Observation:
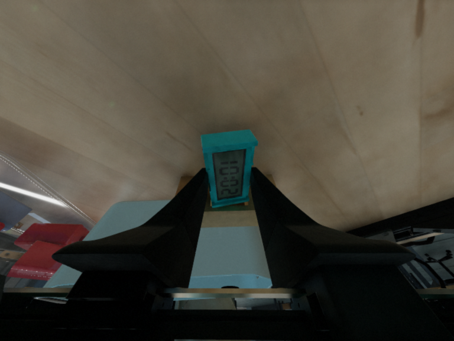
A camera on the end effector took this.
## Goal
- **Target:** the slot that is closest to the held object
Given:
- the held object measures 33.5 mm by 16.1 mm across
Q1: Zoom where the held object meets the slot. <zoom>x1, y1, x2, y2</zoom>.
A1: <zoom>180, 130, 280, 230</zoom>
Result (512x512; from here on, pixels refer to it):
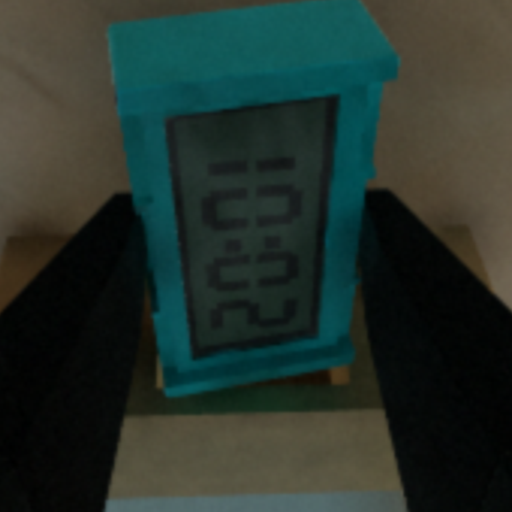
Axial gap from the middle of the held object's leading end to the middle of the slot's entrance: 1.9 mm
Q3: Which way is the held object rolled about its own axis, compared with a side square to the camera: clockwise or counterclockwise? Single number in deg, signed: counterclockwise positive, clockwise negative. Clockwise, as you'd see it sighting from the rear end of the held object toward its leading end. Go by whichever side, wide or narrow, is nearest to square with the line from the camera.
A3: +11.2
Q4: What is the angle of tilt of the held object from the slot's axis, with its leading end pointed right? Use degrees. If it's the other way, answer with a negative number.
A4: +0.8
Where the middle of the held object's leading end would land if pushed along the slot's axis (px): (252, 350)
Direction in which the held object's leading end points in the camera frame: [0.02, 0.73, 0.68]
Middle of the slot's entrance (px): (251, 346)
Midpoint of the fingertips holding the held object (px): (251, 220)
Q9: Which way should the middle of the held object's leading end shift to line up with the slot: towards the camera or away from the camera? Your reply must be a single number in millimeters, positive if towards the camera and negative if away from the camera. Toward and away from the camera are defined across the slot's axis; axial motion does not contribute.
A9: -0.9
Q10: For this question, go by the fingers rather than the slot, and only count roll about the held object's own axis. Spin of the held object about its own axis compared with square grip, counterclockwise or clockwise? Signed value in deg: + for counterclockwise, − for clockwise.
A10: +11.6
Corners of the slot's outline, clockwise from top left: (161, 313), (338, 309), (350, 383), (155, 388)
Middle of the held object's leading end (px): (252, 344)
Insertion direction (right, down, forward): [0.01, 0.75, 0.66]
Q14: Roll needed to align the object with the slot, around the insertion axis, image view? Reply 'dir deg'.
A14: cw 9.7
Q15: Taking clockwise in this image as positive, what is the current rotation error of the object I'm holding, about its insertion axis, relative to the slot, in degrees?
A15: -9.7°
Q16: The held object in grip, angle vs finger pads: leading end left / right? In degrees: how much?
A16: 0.0 deg
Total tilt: 1.8 deg
